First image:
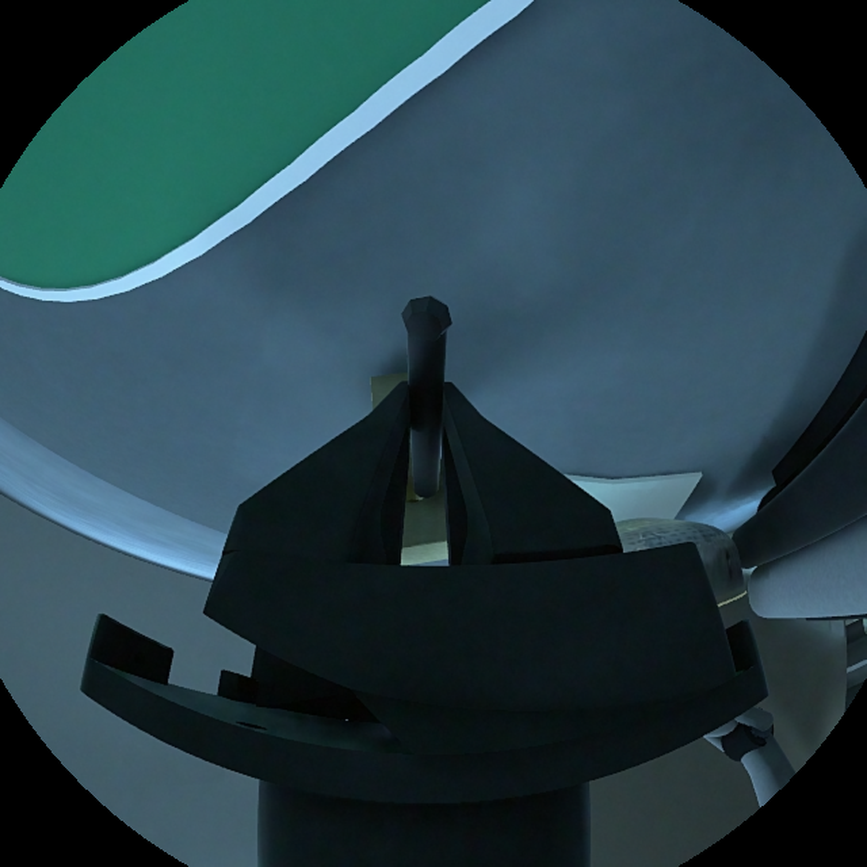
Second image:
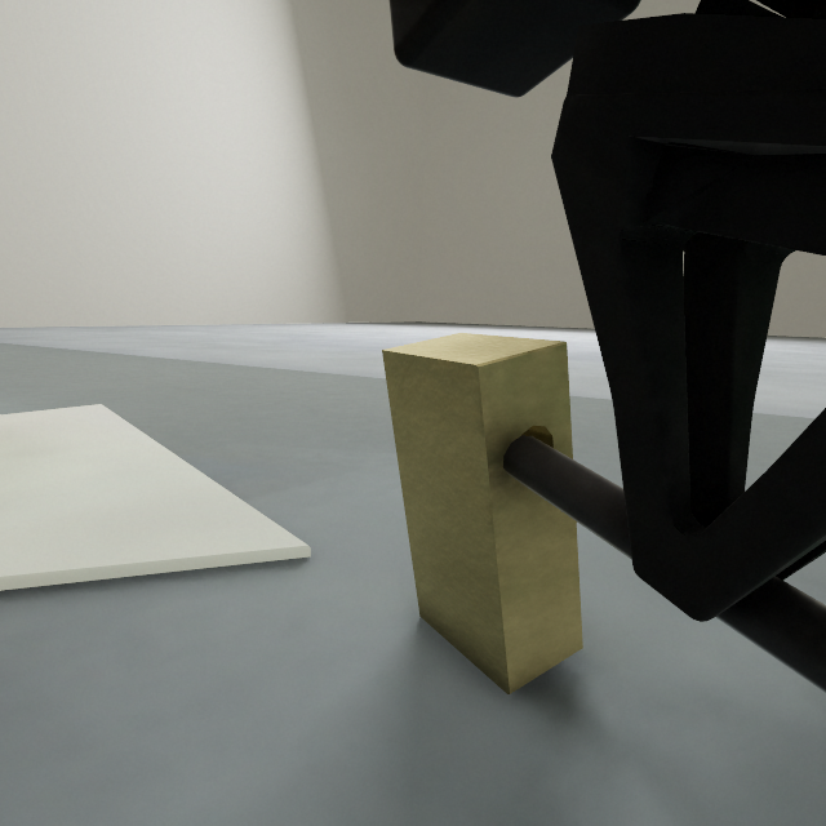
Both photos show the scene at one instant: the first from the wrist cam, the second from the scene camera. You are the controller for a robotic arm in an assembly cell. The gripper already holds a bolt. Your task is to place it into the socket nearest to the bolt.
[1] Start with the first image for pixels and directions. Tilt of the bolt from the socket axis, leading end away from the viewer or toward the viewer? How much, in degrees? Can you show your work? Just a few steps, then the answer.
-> Leading end at (425, 487)
50 mm back along its center line: (425, 401)
If it were straight, that would be at (427, 425)
The difference has a component of 26.3 px away from the viewer
At about 2.63 px/mm, that's 26.3 / 2.63 = 10.0 mm
Its rear end leans asin(10.0 / 50) = 12° that way, so its leading end points toward the viewer
So: Toward, 12°
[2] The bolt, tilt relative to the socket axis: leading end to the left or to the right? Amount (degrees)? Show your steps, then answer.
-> Leading end at (425, 487)
50 mm back along its center line: (425, 401)
If it were straight, that would be at (427, 425)
The difference has a component of 1.2 px to the left
At about 3.19 px/mm, that's 1.2 / 3.19 = 0.4 mm
Its rear end leans asin(0.4 / 50) = 0° that way
So: 0°
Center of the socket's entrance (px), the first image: (411, 489)
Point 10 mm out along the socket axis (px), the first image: (411, 480)
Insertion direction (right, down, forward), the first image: [-0.03, 0.52, 0.86]
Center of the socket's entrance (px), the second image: (534, 450)
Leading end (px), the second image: (520, 455)
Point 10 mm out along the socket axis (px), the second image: (564, 459)
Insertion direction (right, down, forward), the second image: [-0.52, -0.17, 0.84]
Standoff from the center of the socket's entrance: 1.4 mm
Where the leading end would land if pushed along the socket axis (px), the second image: (516, 454)
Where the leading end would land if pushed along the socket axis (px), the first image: (425, 488)
